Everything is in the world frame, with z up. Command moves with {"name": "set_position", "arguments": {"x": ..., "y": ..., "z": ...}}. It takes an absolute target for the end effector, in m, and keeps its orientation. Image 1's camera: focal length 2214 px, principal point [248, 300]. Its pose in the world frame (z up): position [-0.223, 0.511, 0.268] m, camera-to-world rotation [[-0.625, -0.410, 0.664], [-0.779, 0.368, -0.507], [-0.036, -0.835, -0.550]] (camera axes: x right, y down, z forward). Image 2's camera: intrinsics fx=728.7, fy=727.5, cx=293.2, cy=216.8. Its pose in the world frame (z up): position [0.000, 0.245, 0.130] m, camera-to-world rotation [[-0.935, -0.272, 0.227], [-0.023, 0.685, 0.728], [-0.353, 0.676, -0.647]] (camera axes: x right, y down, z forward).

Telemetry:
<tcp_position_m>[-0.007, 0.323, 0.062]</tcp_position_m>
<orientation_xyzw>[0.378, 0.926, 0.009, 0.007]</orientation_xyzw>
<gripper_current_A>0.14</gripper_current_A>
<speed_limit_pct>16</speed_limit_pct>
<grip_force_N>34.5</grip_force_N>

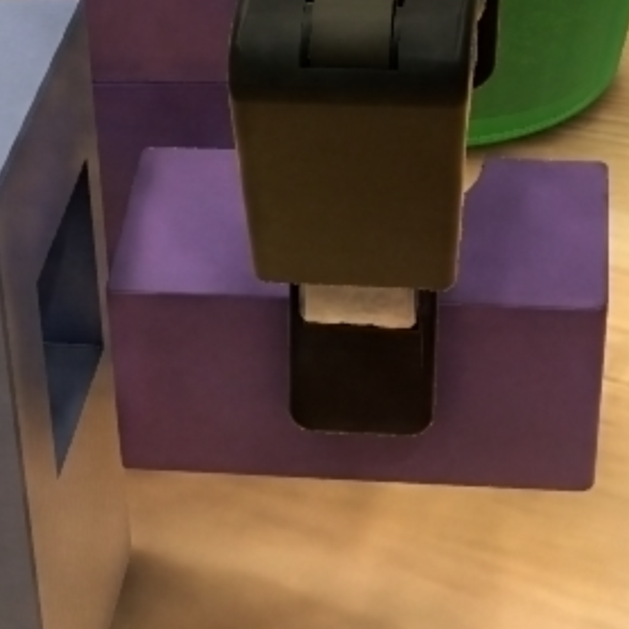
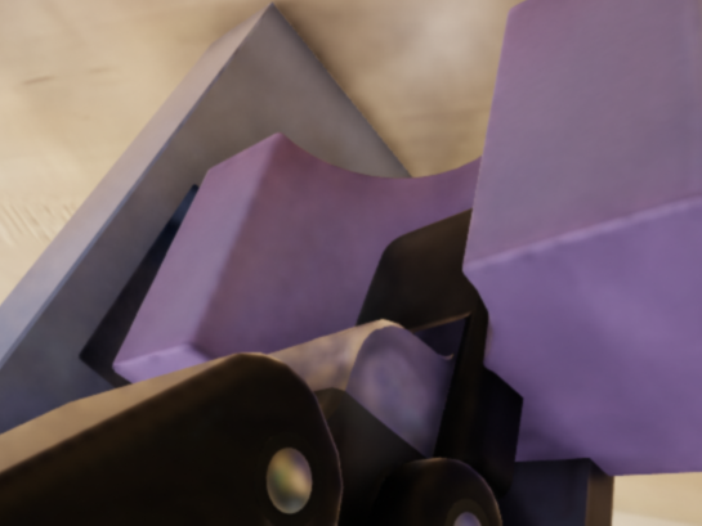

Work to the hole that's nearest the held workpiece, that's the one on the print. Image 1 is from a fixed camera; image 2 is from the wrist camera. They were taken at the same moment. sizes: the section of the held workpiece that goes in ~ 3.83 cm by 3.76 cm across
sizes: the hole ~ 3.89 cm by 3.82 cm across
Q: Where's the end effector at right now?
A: [-0.007, 0.323, 0.062]
